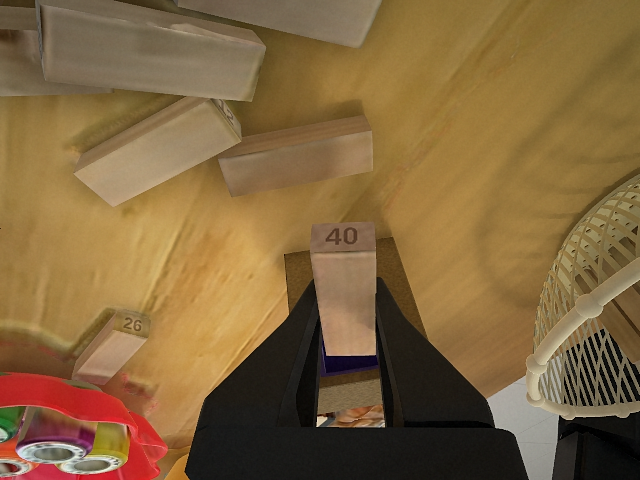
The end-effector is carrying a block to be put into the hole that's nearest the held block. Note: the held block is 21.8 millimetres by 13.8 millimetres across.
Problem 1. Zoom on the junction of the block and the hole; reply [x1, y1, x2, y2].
[230, 180, 460, 410]
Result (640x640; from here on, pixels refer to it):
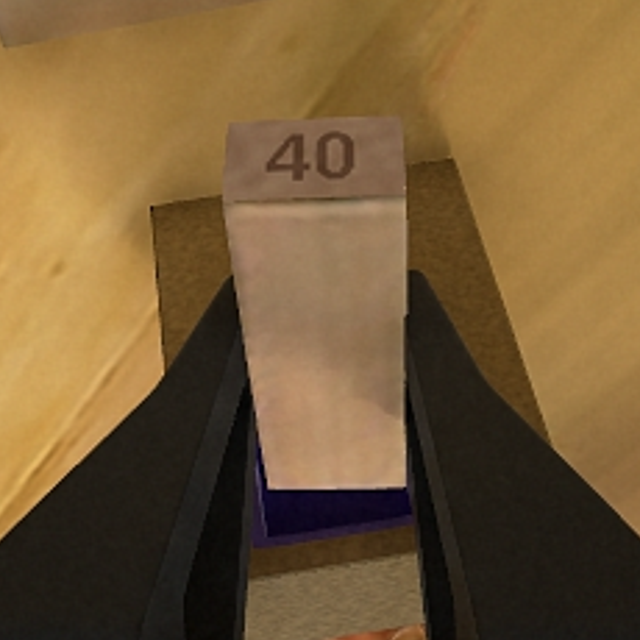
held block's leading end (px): (336, 451)
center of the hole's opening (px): (334, 477)
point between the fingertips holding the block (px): (326, 303)
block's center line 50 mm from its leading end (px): (320, 245)
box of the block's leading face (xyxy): [267, 414, 406, 490]
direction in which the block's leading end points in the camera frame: [0.09, 0.70, 0.71]
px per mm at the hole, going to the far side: 5.4
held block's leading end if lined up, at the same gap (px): (330, 441)
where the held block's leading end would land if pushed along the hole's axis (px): (339, 487)
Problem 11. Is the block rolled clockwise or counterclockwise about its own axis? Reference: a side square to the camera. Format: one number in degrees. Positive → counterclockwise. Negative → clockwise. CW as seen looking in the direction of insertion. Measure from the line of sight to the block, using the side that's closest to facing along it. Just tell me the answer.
-3.4
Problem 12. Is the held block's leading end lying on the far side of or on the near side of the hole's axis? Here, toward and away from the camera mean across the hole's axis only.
near side
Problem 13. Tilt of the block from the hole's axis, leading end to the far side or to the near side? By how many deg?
near side, 1.5 deg
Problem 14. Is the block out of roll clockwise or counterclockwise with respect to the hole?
clockwise
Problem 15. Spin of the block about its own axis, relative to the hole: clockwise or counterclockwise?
clockwise
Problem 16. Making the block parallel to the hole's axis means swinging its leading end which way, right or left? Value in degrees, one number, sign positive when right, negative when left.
0.6
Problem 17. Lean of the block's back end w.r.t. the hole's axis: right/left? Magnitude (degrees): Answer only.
right, 0.6 deg
